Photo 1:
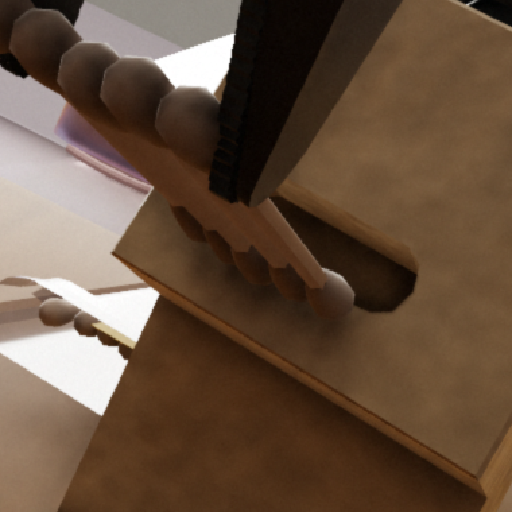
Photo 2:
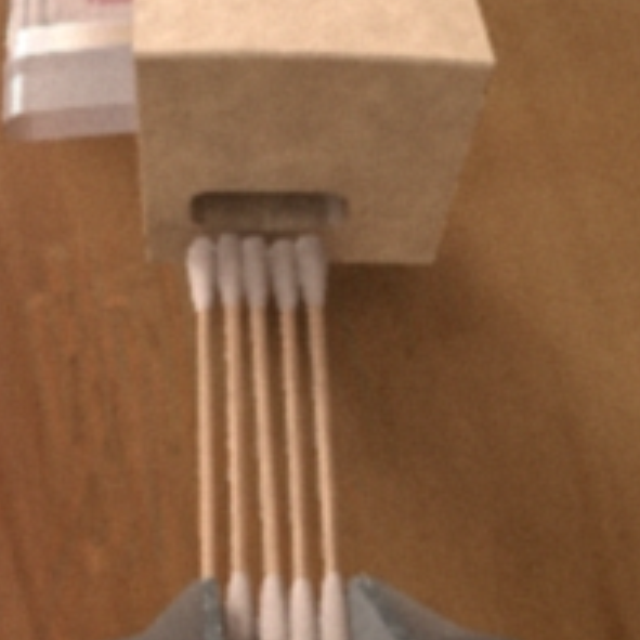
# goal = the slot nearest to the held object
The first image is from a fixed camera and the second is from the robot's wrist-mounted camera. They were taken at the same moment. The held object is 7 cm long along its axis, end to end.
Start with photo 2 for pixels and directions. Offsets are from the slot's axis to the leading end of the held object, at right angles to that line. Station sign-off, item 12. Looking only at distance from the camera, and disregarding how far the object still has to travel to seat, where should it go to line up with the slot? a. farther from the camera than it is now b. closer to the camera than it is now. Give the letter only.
b
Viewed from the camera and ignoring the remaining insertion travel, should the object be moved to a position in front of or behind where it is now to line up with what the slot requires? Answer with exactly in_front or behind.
in_front
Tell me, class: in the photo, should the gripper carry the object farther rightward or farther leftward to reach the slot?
It should carry it farther rightward.
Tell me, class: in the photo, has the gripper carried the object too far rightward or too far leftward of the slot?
It has carried it too far leftward.
